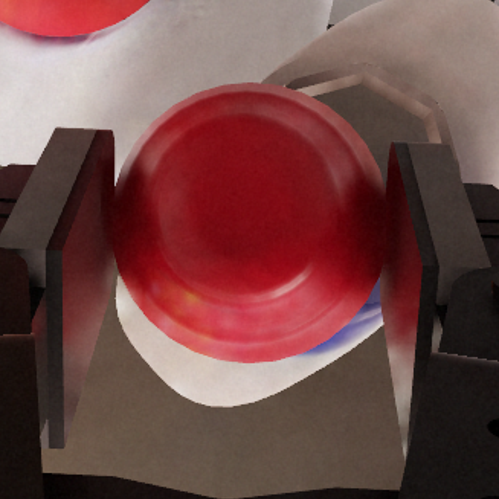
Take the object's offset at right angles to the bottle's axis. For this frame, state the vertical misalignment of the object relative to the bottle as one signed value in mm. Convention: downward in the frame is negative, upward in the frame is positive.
-7 mm
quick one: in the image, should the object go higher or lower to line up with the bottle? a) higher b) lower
a
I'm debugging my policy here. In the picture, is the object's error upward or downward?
Downward
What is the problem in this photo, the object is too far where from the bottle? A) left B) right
A
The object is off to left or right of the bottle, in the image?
Left
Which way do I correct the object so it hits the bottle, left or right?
right
